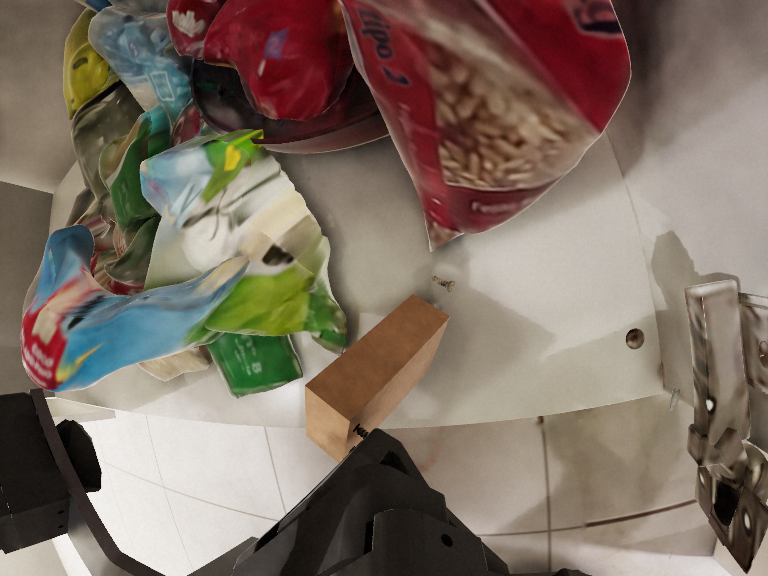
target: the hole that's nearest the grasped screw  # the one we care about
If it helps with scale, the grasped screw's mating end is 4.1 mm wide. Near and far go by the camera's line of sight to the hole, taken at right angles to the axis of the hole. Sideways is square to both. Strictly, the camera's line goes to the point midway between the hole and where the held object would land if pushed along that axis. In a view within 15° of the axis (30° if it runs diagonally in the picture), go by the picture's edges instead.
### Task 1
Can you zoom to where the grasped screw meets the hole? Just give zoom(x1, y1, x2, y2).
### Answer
zoom(310, 380, 410, 480)
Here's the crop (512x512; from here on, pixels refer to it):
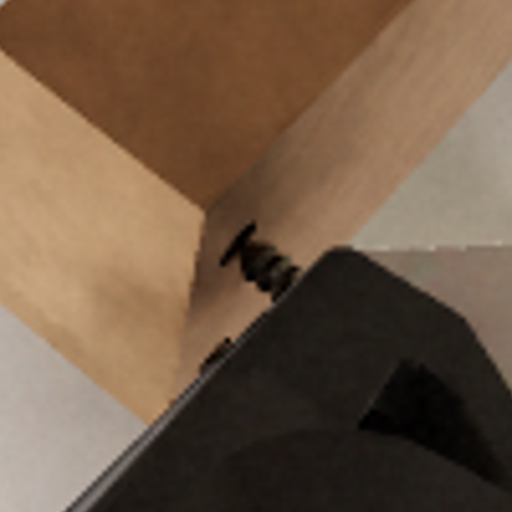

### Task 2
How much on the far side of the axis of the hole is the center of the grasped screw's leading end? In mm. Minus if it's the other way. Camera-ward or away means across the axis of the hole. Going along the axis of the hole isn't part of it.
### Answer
+2
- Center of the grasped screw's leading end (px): x=242, y=248
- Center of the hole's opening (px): x=238, y=244
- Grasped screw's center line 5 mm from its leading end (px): x=287, y=283
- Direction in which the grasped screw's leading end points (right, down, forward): [-0.78, -0.50, 0.38]
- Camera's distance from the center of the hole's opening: 16.2 cm
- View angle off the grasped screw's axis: 77°

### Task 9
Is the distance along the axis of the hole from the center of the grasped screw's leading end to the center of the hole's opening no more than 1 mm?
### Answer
Yes
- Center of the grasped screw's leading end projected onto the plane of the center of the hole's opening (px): x=241, y=247
